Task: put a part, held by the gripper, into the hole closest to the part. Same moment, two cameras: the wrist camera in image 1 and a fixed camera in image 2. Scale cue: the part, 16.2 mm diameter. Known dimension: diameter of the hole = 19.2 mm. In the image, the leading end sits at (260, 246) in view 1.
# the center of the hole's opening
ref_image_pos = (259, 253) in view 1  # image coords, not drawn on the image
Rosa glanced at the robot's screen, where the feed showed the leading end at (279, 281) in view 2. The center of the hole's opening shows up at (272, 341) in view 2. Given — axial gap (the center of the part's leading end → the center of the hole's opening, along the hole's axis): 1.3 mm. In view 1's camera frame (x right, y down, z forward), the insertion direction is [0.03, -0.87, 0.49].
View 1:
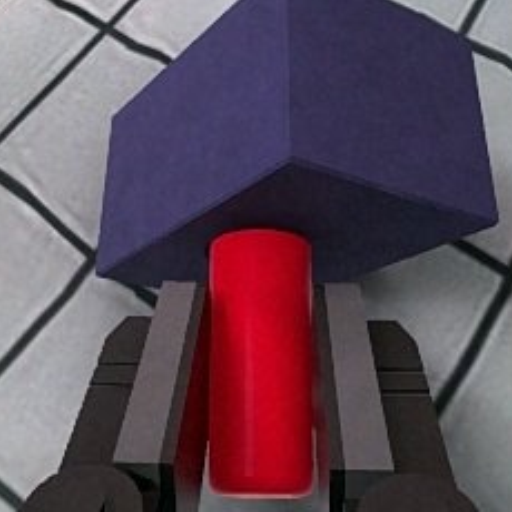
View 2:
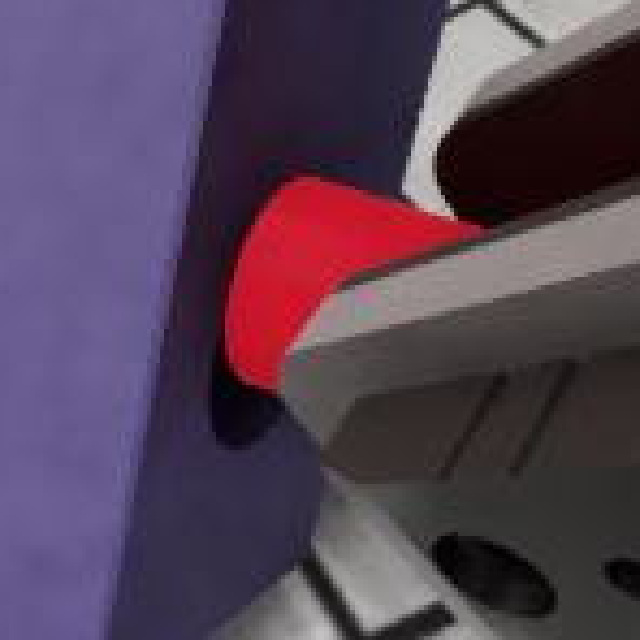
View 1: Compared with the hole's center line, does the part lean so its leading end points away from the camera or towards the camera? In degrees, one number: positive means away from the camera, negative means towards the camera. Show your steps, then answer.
If it were straight, the part would be seen about 70° from end-on
It's seen about 70° from end-on
Its back end leans 70 - 70 = 0°
=> 0
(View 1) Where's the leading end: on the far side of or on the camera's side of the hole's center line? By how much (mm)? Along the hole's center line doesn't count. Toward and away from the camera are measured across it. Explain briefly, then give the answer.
View 1: leading end at (260, 246), hole at (259, 253)
View 2: leading end at (279, 281), hole at (272, 341)
Let g be the gap along the axis, d the offset away from view 1's camera, and s the offset to the right in view 1
s ≈ 0.2 mm
In view 1 it looks -1.1 mm out along the axis: 0.94 g + 0.33 d = -1.1
In view 2 it looks -4.5 mm across the axis (down is positive): 0.62 d - 0.79 s = -4.5
Solving: g = 1.3 mm, d = -7.0 mm
=> Camera's side, 7.0 mm
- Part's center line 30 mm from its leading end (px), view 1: (260, 444)
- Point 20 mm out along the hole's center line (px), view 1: (259, 373)
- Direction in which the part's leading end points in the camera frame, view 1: [0.02, -0.87, 0.49]
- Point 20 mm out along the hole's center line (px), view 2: (505, 424)
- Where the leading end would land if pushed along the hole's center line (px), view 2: (265, 276)
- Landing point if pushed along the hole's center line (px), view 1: (260, 239)
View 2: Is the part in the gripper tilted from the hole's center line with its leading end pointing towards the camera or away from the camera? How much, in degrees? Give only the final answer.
0°
